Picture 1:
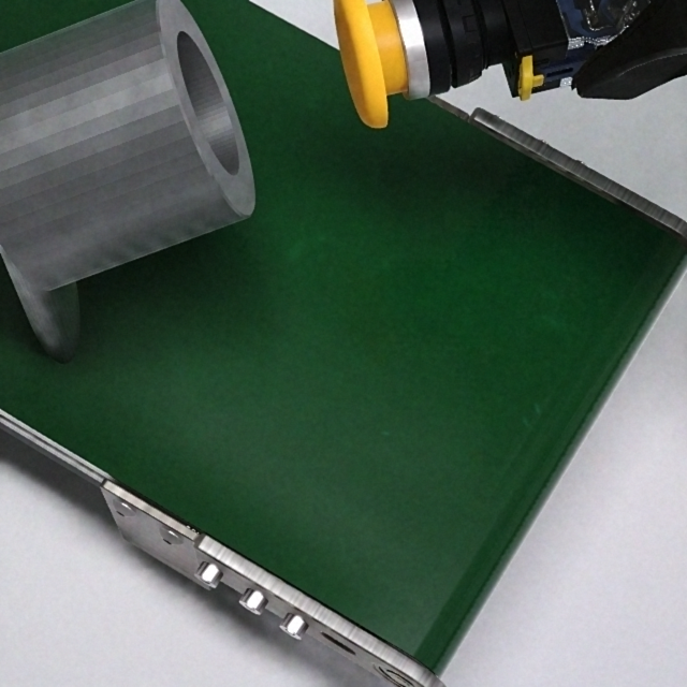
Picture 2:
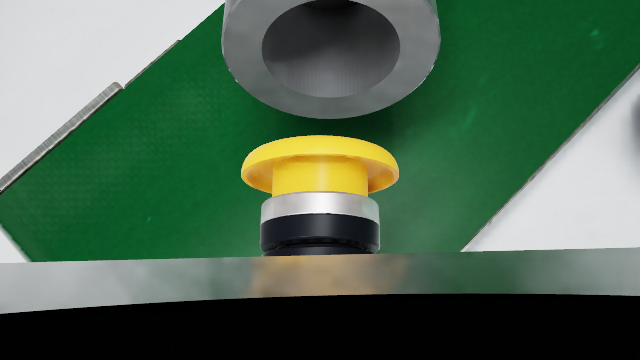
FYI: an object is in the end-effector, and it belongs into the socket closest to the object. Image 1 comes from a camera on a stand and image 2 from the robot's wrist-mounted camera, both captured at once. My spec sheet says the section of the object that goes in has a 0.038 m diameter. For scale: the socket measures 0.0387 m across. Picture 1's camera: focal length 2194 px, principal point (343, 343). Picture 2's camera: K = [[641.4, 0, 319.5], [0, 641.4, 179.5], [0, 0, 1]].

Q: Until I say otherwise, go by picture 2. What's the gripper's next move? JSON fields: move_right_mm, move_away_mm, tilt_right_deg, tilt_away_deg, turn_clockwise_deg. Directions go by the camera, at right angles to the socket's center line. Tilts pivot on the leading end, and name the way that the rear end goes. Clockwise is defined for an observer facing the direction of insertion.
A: {"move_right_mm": 3.2, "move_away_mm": 3.2, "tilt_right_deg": 0, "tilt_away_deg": -16, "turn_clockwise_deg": 0}
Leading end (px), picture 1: (346, 57)
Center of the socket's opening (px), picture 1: (208, 103)
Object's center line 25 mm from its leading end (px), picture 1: (443, 34)
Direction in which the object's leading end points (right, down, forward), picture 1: [-0.97, 0.24, -0.07]
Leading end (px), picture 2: (319, 156)
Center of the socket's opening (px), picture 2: (330, 52)
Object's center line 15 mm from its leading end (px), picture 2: (319, 216)
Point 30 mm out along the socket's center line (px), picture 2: (332, 138)
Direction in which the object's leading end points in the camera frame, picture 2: [0.00, -0.96, 0.30]
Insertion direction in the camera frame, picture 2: [0.00, -0.84, 0.54]
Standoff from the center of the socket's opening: 37.6 mm
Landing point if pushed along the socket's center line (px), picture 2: (319, 44)
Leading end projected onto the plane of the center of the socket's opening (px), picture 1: (207, 109)
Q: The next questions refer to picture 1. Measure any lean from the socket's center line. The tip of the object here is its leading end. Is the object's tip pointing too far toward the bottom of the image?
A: No
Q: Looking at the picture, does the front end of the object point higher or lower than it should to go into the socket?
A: higher
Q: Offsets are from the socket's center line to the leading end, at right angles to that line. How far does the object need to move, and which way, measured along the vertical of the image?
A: 1.4 mm toward the top
